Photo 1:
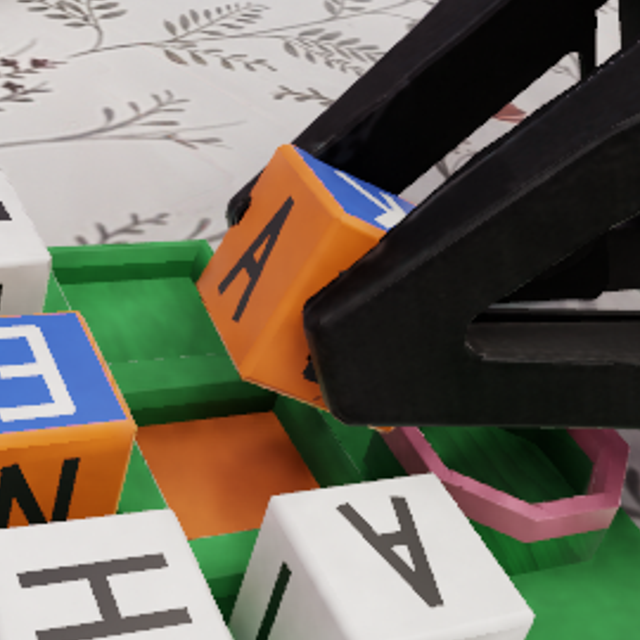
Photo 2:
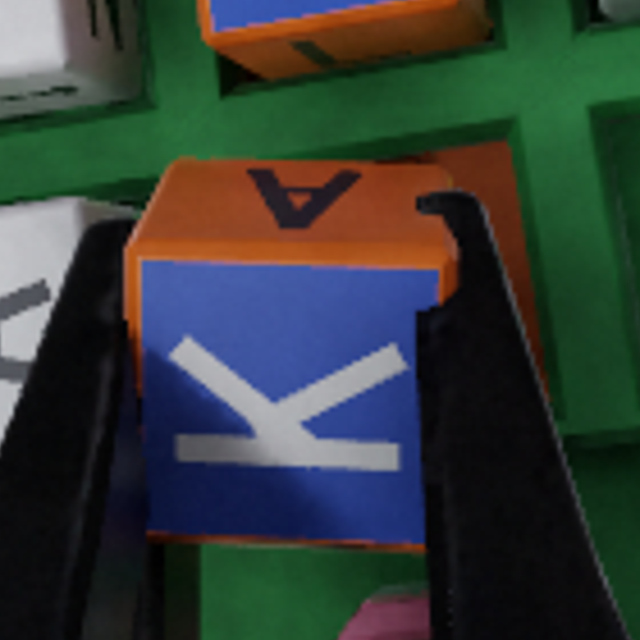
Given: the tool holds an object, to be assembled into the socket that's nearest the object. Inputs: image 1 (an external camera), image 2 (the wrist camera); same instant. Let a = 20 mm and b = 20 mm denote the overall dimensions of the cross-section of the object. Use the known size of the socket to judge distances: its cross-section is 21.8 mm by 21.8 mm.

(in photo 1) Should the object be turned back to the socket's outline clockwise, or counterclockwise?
counterclockwise

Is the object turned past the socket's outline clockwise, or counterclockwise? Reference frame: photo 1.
clockwise

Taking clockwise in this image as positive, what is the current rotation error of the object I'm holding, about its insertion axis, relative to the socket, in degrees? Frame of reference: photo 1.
+12°

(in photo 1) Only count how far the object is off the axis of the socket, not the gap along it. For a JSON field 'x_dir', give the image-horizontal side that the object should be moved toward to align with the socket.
left

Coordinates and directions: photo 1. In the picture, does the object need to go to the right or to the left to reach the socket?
It needs to go to the left.

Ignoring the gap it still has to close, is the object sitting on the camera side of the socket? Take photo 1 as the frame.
Yes

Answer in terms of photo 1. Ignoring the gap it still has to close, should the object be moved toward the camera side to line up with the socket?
No

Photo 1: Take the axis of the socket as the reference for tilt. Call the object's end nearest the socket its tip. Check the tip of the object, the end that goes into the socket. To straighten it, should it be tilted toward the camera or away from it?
Away from it

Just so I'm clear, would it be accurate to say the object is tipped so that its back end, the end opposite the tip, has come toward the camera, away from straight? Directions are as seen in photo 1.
No

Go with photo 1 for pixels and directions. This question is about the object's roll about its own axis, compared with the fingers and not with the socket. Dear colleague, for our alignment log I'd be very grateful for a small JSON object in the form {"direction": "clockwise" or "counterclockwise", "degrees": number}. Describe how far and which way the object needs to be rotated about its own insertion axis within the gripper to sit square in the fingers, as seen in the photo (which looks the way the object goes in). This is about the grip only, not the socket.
{"direction": "counterclockwise", "degrees": 6}

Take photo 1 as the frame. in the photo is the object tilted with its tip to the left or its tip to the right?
left

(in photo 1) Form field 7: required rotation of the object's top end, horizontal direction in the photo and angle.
Left, 14°

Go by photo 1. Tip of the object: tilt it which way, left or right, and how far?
14° to the right
